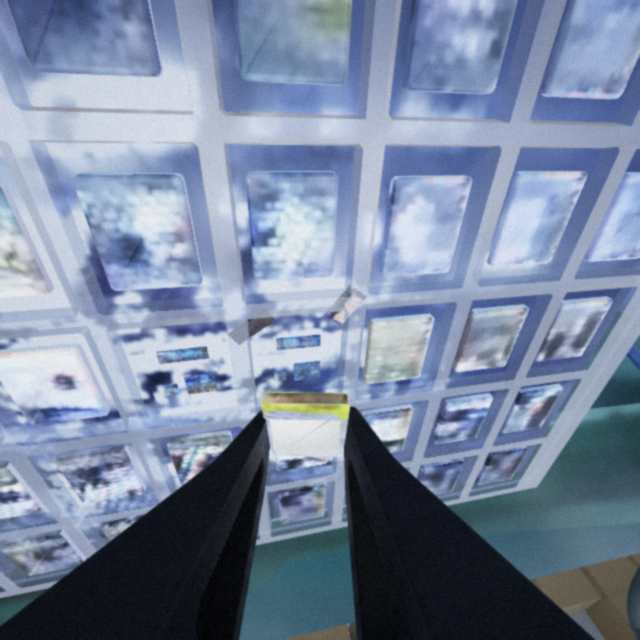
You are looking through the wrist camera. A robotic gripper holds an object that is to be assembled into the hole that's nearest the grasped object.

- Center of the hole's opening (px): [299, 366]
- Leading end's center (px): [307, 419]
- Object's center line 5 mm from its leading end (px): [306, 433]
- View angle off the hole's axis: 41 degrees
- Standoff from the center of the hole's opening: 21.6 mm
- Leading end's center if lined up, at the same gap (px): [308, 409]
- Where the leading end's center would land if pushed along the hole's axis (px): [298, 376]
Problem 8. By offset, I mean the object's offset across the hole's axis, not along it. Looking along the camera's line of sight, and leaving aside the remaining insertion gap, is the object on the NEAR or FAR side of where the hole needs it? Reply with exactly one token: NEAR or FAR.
FAR
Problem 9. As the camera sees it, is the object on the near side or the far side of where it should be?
the far side
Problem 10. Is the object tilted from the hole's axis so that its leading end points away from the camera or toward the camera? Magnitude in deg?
Toward, 8 degrees
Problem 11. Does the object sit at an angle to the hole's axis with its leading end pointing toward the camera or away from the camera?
Toward
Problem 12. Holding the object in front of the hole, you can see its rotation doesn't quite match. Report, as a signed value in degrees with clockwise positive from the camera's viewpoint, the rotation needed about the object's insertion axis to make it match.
+3 degrees
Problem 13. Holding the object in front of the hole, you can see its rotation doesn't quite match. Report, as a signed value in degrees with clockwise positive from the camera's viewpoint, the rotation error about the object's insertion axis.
-3 degrees
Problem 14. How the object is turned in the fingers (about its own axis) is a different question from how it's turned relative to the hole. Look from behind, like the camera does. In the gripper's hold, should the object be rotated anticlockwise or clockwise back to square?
It should be rotated clockwise by 3 degrees.
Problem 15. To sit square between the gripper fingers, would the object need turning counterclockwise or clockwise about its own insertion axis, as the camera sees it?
Clockwise
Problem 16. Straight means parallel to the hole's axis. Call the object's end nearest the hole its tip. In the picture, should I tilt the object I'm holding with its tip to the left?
Yes
